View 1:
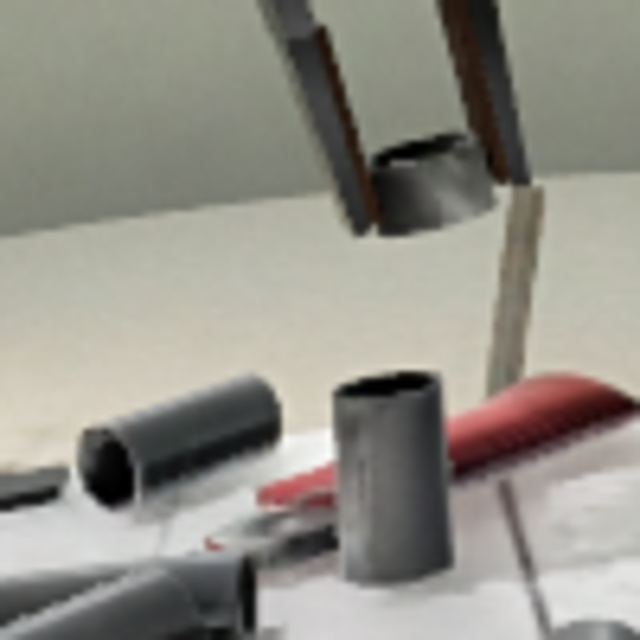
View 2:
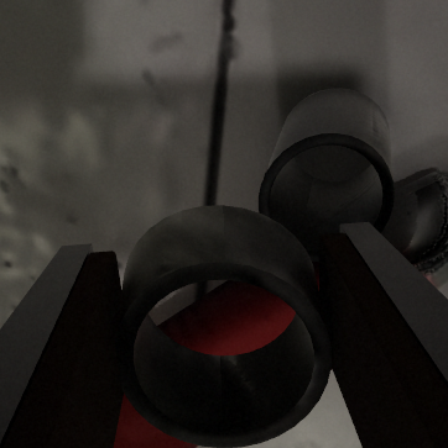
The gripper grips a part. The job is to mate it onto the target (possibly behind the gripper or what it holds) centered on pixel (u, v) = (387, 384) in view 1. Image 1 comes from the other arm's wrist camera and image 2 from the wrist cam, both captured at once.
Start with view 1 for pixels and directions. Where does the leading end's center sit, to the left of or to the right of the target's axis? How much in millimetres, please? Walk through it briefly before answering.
Leading end at (437, 220), target at (387, 384)
Gap along the axis ≈ 36.7 mm
Pushed straight on, it lands at (450, 376)
Its miss has a component of 63.1 px right
Scale that way ≈ 4.54 px/mm
Offset = 63.1 / 4.54 = 13.9 mm
=> 13.9 mm right
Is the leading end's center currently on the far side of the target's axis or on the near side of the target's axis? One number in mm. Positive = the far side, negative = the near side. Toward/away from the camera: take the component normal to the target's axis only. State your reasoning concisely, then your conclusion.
View 1: leading end at (437, 220), target at (387, 384)
View 2: leading end at (221, 289), target at (325, 201)
Let g be the gap along the axis, d the offset away from view 1's camera, and s the offset to the right in view 1
s ≈ 13.9 mm
In view 1 it looks 36.1 mm out along the axis: 0.97 g + 0.24 d = 36.1
In view 2 it looks 12.2 mm out along the axis: 0.34 g + 0.93 d - 0.16 s = 12.2
Solving: g = 36.7 mm, d = 2.1 mm
=> 2.1
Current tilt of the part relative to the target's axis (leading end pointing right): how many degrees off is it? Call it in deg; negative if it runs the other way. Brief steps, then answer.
Leading end at (437, 220)
10 mm back along its center line: (426, 178)
If it were straight, that would be at (434, 176)
The difference has a component of 8.5 px left
At about 4.72 px/mm, that's 8.5 / 4.72 = 1.8 mm
Its back end leans asin(1.8 / 10) = 10° that way, so its leading end points right
=> 10
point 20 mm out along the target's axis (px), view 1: (379, 300)
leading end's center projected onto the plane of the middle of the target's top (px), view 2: (250, 199)
